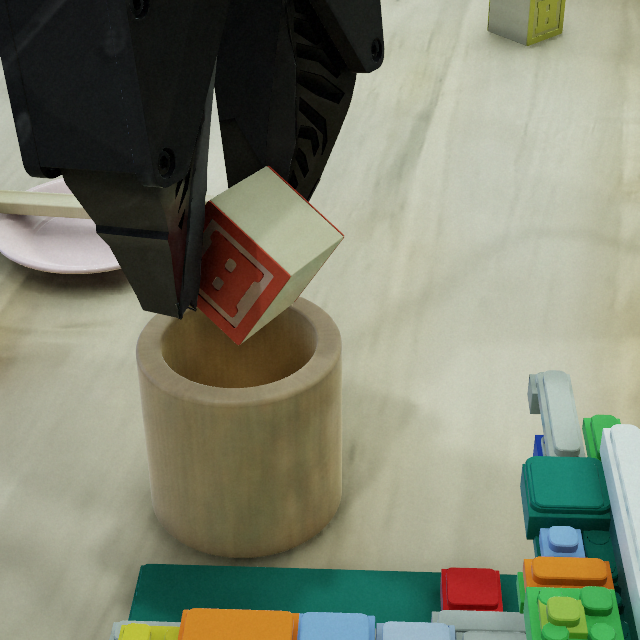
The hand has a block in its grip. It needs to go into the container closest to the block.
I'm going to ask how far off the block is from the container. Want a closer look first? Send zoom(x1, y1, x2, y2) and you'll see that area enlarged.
zoom(60, 130, 390, 460)
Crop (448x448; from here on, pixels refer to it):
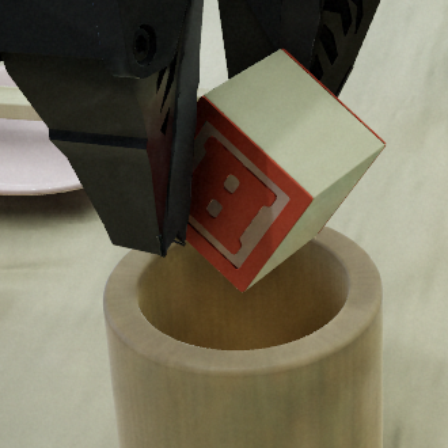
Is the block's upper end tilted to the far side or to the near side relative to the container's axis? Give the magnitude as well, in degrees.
Near side, 14 degrees
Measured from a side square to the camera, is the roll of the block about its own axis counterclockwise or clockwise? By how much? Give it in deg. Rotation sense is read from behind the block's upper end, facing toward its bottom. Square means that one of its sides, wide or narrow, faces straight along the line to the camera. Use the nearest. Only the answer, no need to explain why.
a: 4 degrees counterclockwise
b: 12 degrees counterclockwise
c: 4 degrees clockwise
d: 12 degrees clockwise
d
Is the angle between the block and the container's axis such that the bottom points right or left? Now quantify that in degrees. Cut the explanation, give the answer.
Left, 29 degrees
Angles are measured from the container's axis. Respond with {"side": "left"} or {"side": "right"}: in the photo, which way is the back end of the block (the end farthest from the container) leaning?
{"side": "right"}
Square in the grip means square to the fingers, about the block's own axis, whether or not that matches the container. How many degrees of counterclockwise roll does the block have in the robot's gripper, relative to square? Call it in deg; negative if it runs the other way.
0
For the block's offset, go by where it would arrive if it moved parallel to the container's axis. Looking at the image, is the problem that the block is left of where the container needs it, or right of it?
It's left of it.
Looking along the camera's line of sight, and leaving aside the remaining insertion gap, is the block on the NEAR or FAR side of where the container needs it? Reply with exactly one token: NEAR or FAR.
FAR
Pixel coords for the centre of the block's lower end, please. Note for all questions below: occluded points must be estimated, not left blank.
(230, 214)
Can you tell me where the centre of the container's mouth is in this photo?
(243, 285)
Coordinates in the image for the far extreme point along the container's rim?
(239, 227)
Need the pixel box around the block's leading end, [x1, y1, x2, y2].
[136, 141, 317, 293]
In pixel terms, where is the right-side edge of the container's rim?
(349, 278)
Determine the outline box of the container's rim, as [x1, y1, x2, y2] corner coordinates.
[136, 227, 349, 349]
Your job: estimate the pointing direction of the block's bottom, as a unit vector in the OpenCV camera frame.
[-0.49, 0.62, 0.61]
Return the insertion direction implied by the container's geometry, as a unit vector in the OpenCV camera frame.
[0.01, 0.83, 0.56]
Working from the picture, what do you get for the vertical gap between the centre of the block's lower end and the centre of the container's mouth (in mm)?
16.7 mm
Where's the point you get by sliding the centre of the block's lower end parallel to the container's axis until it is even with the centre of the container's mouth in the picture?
(233, 282)
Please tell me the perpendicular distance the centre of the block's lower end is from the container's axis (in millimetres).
2.2 mm
